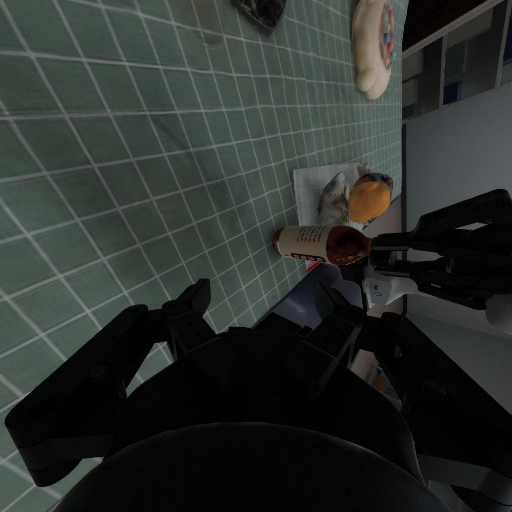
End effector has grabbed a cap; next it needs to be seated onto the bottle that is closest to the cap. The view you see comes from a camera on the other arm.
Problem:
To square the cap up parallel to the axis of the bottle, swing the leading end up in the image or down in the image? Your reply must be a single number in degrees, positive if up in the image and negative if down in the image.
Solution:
-1
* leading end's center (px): (374, 255)
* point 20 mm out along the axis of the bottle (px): (387, 248)
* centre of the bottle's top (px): (370, 247)
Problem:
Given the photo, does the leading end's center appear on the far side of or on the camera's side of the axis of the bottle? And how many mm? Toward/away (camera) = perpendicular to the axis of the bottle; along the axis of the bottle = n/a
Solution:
Can't tell exactly from this view: probably between 18 mm to the camera's side and 1 mm to the camera's side. I'd look again from closer, or from another side.
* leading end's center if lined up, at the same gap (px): (378, 247)
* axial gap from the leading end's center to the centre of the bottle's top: 10 mm
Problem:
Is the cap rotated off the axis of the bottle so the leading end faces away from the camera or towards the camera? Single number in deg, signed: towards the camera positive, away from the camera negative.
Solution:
-2
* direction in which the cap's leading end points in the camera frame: [-0.60, -0.12, 0.79]
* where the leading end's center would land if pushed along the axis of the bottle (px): (367, 254)
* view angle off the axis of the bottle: 71°
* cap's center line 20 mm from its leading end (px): (392, 256)
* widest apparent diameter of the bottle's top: 19 px
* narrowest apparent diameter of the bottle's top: 7 px
